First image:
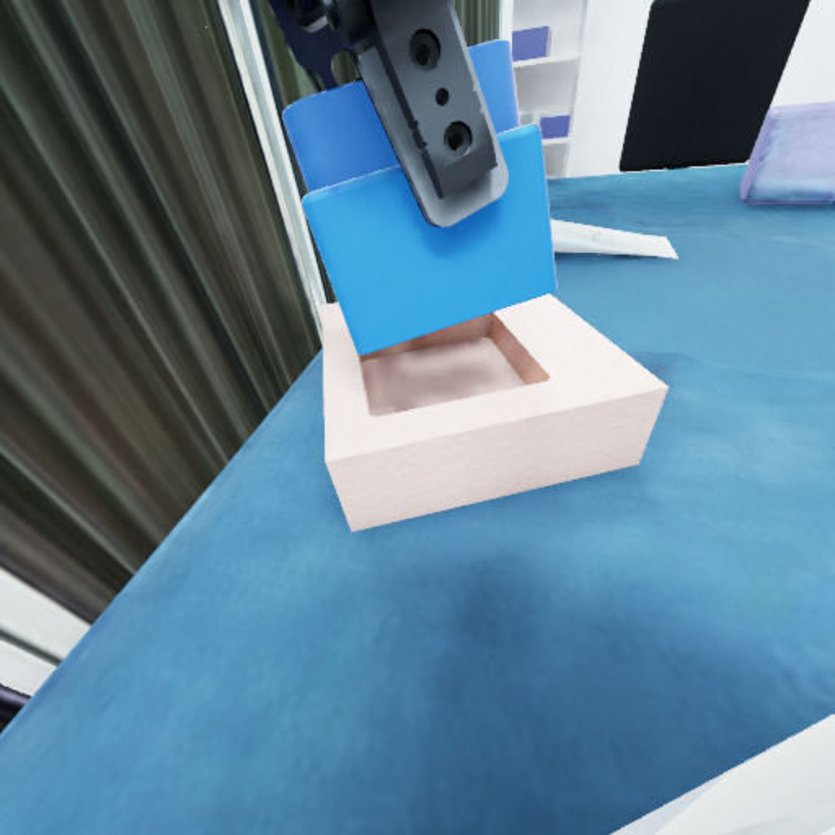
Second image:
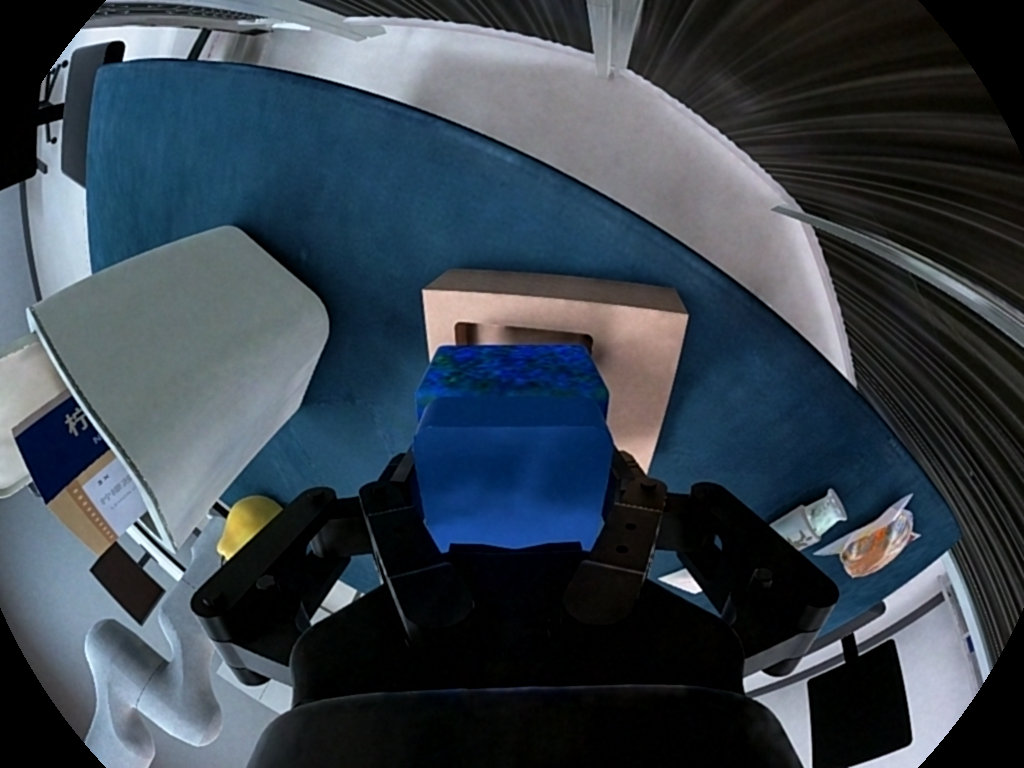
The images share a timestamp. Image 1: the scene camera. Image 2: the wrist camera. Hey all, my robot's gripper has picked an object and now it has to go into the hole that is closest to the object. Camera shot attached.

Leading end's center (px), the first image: (437, 305)
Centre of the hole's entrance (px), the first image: (439, 352)
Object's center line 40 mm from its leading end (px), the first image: (406, 184)
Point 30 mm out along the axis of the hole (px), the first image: (434, 279)
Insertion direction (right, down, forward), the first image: [0.10, 0.76, 0.64]
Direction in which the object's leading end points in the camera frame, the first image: [0.27, 0.85, 0.46]
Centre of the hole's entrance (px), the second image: (520, 387)
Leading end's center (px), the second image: (511, 411)
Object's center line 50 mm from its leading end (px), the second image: (512, 483)
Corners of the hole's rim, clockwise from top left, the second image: (453, 321), (594, 334), (579, 446), (462, 429)
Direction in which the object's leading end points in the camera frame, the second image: [-0.01, -0.43, 0.90]
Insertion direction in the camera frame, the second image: [0.22, -0.53, 0.82]
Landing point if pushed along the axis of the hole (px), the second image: (520, 388)
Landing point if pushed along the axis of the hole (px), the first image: (440, 352)
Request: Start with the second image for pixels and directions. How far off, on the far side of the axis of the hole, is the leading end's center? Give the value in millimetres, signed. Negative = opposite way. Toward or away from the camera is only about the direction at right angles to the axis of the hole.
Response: 0
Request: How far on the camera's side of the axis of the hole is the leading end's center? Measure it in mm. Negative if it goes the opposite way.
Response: 0
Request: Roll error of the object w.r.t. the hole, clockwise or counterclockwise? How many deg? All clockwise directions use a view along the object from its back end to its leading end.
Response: Counterclockwise, 1.0°
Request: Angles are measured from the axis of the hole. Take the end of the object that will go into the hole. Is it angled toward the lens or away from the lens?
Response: Away from the lens
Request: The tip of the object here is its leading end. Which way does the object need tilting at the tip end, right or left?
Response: Right
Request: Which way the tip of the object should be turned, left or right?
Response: It should be turned to the right.
